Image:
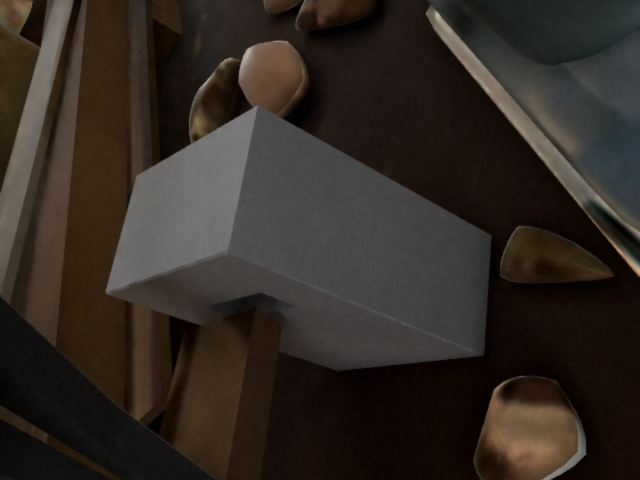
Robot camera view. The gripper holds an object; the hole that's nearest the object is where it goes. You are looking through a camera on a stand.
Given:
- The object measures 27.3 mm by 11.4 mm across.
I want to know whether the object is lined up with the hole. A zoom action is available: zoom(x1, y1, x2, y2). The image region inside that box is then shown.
zoom(130, 190, 420, 480)
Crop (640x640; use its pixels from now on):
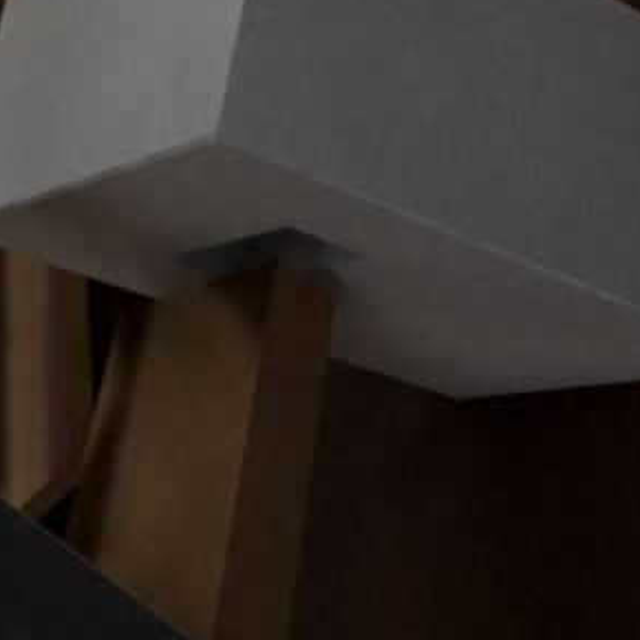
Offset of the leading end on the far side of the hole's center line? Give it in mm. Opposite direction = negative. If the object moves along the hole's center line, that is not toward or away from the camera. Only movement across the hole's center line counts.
4.3
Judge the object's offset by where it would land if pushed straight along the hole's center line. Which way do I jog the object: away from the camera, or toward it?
toward
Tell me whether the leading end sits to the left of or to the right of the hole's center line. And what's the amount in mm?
3.5 mm left
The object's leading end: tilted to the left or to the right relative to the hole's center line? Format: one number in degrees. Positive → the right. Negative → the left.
0
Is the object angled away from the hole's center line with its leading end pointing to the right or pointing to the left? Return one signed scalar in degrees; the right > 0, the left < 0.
0
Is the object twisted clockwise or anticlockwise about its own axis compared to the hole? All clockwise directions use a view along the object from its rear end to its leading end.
Clockwise
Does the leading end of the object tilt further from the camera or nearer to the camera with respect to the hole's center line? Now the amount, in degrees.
17 degrees further
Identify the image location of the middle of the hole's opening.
(262, 257)
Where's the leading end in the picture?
(225, 306)
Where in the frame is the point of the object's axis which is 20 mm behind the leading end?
(198, 448)
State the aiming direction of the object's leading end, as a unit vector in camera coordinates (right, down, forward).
[0.09, -0.78, 0.62]
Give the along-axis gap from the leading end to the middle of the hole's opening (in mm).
6.1
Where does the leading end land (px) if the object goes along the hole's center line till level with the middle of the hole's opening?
(234, 261)
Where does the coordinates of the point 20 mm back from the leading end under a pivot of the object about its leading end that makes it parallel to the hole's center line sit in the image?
(195, 462)
